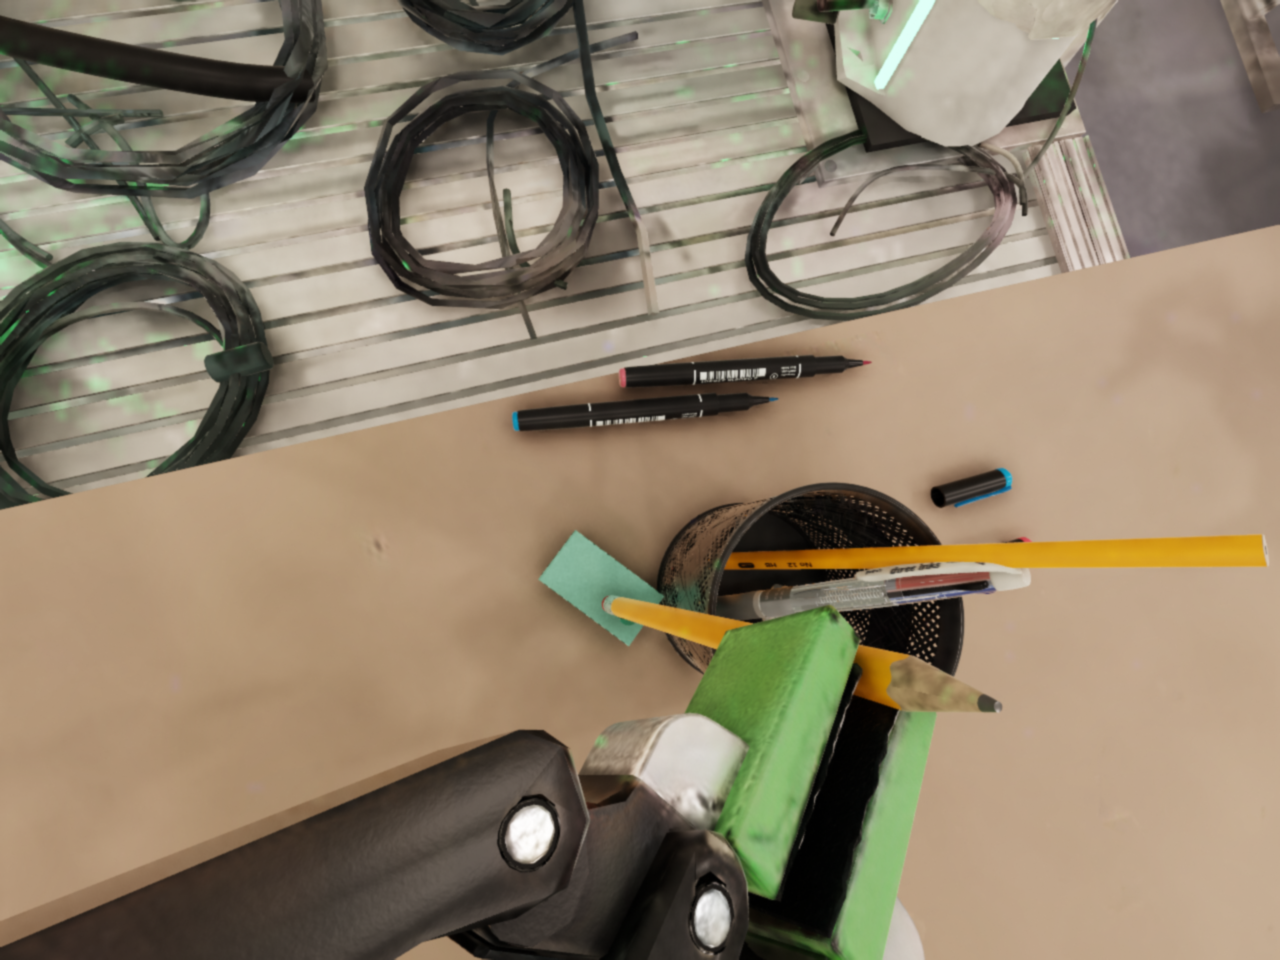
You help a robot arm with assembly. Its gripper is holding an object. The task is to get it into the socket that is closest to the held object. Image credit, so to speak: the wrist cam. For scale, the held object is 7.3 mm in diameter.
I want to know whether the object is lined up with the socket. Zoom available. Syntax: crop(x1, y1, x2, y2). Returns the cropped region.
crop(550, 560, 650, 660)
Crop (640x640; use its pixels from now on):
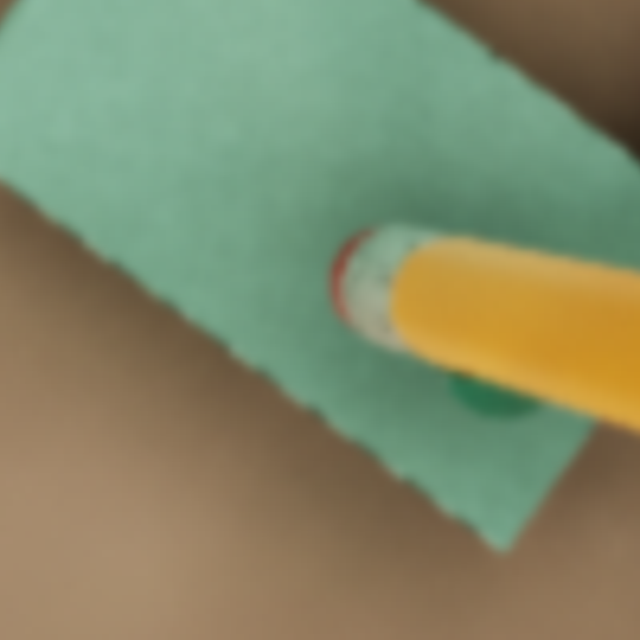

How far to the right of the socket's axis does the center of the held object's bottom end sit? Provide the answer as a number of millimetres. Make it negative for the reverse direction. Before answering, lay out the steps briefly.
Leading end at (379, 281), socket at (505, 351)
Gap along the axis ≈ 2.1 mm
Pushed straight in, it lands at (376, 278)
Its miss has a component of 128.6 px left
Scale that way ≈ 15.71 px/mm
Offset = 128.6 / 15.71 = 8.2 mm
Answer: -8.2

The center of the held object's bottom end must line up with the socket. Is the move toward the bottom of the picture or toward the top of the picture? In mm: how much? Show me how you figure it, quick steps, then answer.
Leading end at (379, 281), socket at (505, 351)
Gap along the axis ≈ 2.1 mm
Pushed straight in, it lands at (376, 278)
Its miss has a component of 75.4 px toward the top of the picture
Scale that way ≈ 16.05 px/mm
Offset = 75.4 / 16.05 = 4.7 mm
Answer: Down, 4.7 mm

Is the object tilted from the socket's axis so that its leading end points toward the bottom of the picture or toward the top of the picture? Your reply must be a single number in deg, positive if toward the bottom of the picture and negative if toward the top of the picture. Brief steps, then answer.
Leading end at (379, 281)
50 mm back along its center line: (619, 344)
If it were straight, that would be at (461, 377)
The difference has a component of 29.0 px toward the top of the picture
At about 20.29 px/mm, that's 29.0 / 20.29 = 1.4 mm
Its rear end leans asin(1.4 / 50) = 2° that way, so its leading end points toward the bottom of the picture
Answer: 2

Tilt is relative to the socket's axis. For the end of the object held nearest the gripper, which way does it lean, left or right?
right

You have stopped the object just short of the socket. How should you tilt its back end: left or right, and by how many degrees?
Left, 9°

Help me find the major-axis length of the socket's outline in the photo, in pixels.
135 px

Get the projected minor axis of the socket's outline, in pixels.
130 px

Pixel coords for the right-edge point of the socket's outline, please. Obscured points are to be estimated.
(570, 350)

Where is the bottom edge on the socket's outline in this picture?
(505, 419)

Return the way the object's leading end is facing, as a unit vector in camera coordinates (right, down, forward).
[-0.29, 0.13, 0.95]

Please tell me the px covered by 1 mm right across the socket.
15.7

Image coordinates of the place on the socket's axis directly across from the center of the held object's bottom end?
(509, 355)
